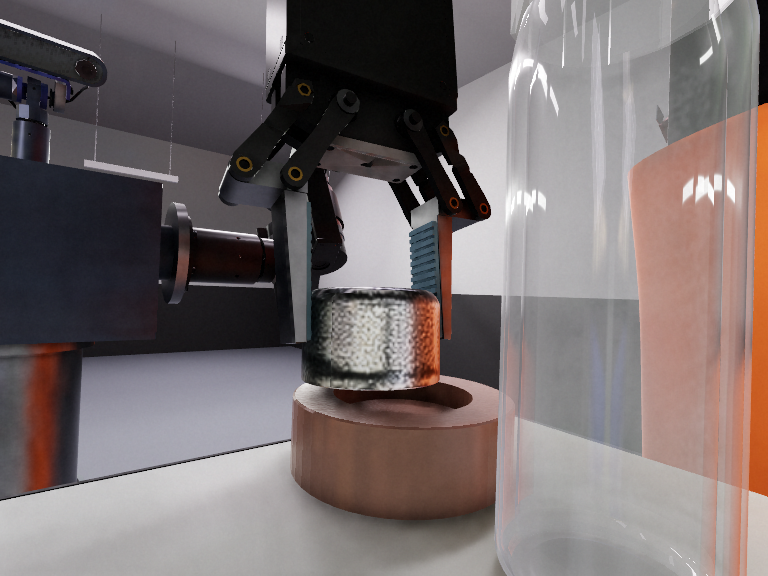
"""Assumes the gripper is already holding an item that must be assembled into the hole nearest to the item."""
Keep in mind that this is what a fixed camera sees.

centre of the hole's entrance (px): [402, 392]
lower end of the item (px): [370, 378]
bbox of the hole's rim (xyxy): [333, 377, 472, 412]
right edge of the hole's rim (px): [471, 394]
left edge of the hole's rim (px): [333, 389]
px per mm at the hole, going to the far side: 0.5
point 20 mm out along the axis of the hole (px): [404, 349]
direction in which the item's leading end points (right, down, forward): [-0.01, 1.00, -0.07]
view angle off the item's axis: 81°
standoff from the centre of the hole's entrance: 6.2 mm
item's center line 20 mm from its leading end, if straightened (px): [372, 335]
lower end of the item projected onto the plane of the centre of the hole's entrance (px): [370, 391]
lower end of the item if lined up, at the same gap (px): [403, 378]

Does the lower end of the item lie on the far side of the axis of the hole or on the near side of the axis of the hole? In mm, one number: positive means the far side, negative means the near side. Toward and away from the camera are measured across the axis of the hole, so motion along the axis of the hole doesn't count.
-1.6

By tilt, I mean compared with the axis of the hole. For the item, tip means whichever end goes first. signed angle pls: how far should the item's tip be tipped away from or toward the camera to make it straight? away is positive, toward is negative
+3°

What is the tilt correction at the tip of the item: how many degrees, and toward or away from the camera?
3° away from the camera

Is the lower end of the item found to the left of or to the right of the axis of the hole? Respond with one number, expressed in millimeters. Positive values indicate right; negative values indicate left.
-15.2

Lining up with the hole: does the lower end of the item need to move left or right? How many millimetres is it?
right, 15.2 mm

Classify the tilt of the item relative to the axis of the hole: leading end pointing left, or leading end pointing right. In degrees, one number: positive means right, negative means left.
1

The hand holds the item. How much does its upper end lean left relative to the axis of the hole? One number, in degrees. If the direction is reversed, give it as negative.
1
